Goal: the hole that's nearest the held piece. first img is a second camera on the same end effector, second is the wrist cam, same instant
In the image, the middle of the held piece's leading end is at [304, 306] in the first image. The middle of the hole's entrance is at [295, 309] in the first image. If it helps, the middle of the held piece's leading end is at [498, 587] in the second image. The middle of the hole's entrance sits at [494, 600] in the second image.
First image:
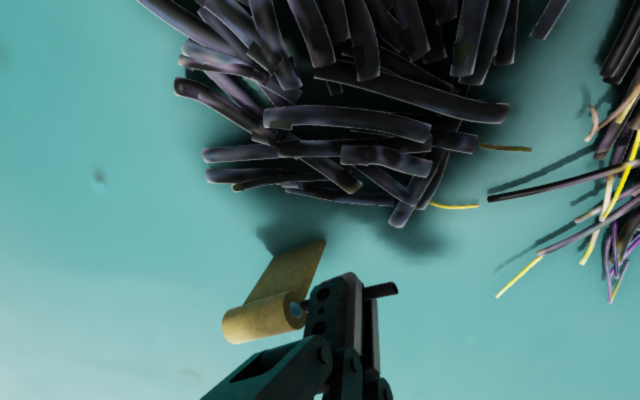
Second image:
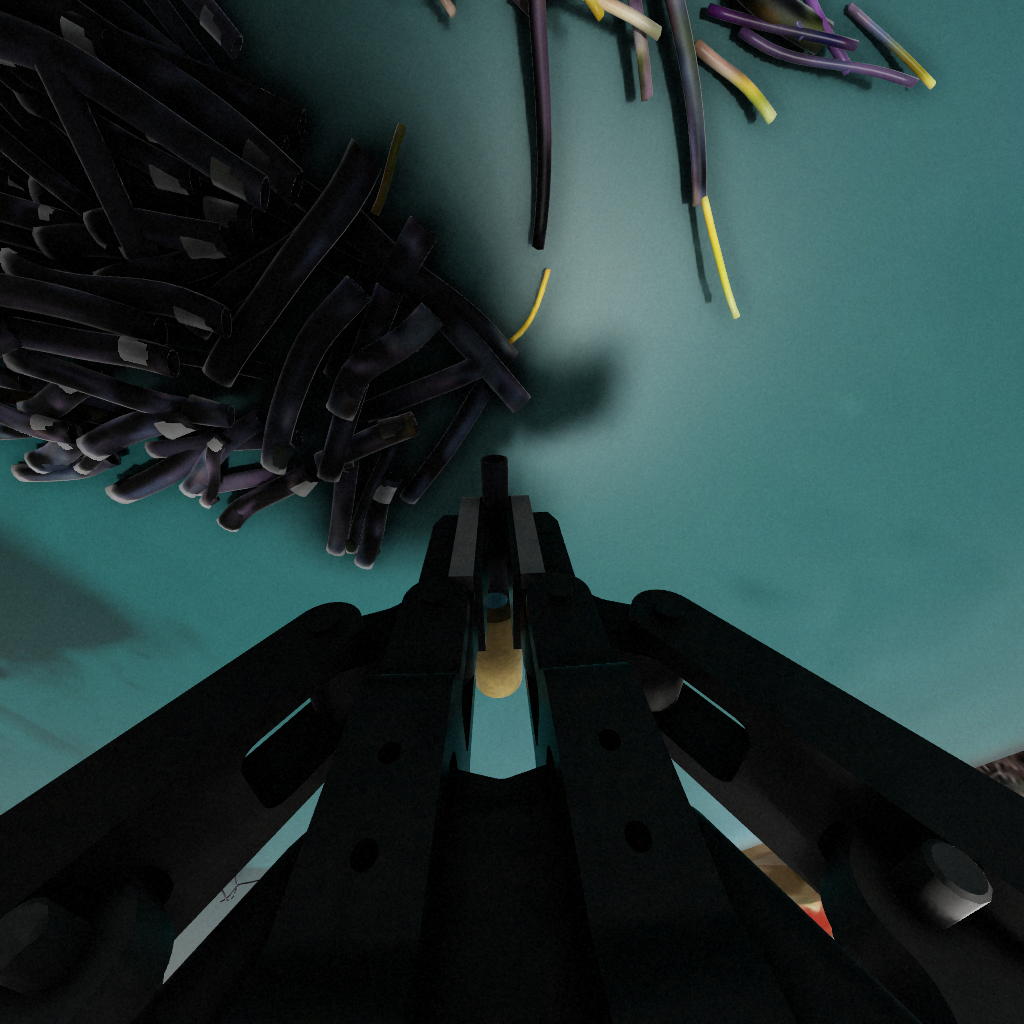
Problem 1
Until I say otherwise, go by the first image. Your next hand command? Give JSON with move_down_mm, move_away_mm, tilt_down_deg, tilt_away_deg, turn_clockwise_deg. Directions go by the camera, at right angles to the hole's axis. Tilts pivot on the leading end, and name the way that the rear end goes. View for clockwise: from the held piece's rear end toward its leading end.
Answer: {"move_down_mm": 0.6, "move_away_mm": -2.6, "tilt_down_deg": -3, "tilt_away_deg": 2, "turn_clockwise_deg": 0}
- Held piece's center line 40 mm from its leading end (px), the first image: [377, 291]
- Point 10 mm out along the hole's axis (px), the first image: [312, 305]
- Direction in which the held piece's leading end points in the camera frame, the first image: [-0.80, 0.31, 0.51]
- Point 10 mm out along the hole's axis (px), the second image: [493, 578]
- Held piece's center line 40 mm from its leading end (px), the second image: [494, 485]
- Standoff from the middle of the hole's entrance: 4 mm
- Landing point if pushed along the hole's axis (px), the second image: [498, 595]
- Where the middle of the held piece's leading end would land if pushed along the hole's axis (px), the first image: [298, 307]

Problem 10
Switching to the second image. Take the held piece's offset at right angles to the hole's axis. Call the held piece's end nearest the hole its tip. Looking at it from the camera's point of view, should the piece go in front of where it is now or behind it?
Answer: front
